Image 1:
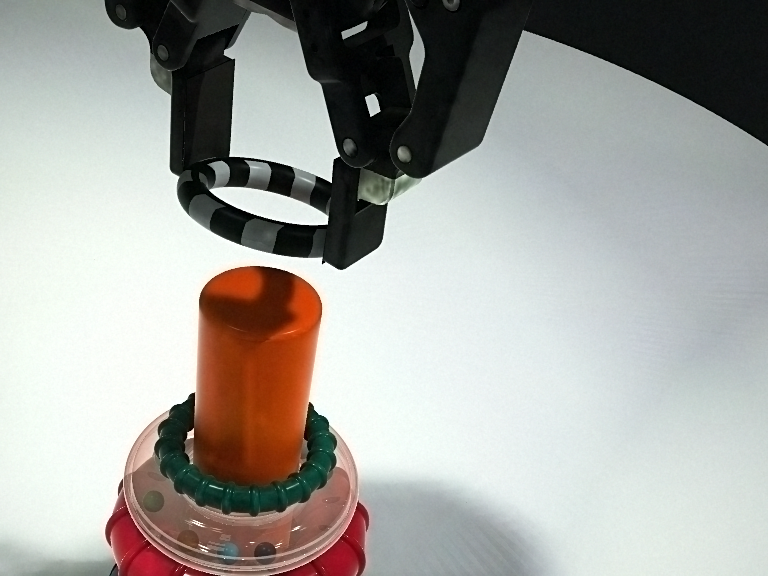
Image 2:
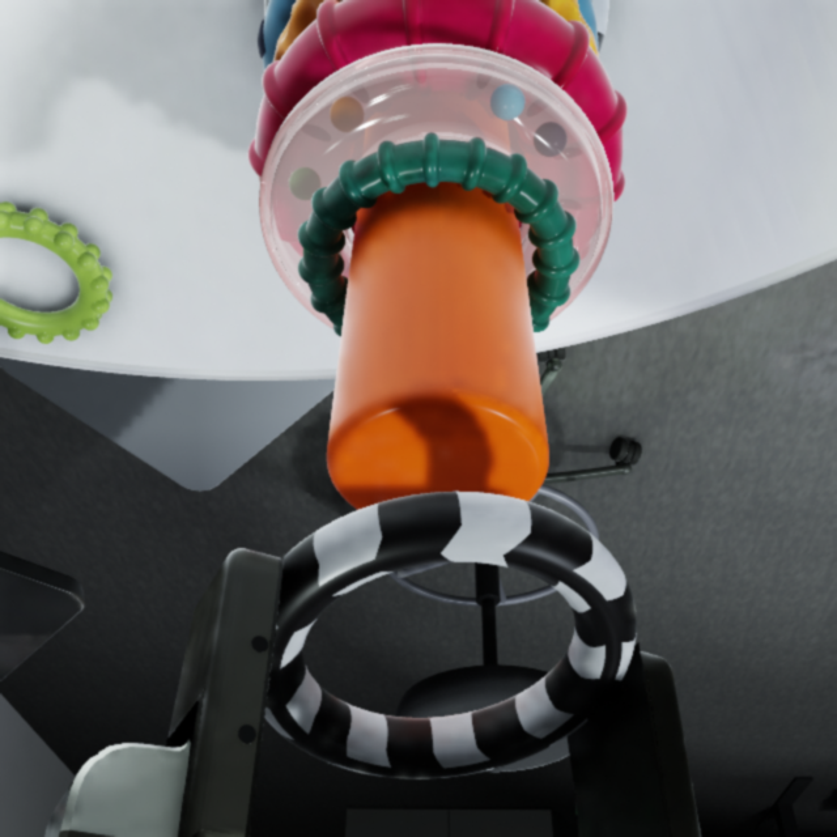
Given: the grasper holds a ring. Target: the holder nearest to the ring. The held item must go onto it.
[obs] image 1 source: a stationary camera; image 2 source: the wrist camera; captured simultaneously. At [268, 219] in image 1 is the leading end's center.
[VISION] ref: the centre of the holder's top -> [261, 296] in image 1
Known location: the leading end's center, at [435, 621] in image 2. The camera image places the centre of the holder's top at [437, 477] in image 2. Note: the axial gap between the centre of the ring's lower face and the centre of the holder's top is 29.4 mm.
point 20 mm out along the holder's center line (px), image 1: [266, 245]
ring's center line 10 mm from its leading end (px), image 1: [275, 191]
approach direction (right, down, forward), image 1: [-0.13, 0.81, 0.57]
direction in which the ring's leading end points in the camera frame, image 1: [-0.27, 0.88, 0.40]
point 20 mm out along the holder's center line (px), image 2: [437, 572]
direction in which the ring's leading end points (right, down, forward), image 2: [-0.09, -0.60, 0.80]
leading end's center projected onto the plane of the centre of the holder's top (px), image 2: [435, 474]
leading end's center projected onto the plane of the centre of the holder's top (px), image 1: [261, 295]
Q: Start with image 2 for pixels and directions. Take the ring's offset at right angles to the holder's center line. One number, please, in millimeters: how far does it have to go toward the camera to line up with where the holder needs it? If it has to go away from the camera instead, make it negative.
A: -0.7 mm
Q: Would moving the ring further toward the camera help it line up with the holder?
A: No
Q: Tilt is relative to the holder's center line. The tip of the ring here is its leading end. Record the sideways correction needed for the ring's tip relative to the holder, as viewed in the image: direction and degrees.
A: Right, 6.3°
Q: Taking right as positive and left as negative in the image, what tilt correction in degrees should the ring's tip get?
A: 6.3°
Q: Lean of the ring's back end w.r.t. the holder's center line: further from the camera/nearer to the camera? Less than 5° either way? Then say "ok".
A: nearer
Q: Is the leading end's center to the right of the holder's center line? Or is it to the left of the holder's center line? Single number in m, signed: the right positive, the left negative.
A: -0.0003
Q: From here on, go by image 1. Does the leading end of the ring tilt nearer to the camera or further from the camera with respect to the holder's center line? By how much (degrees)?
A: nearer, 10.2°
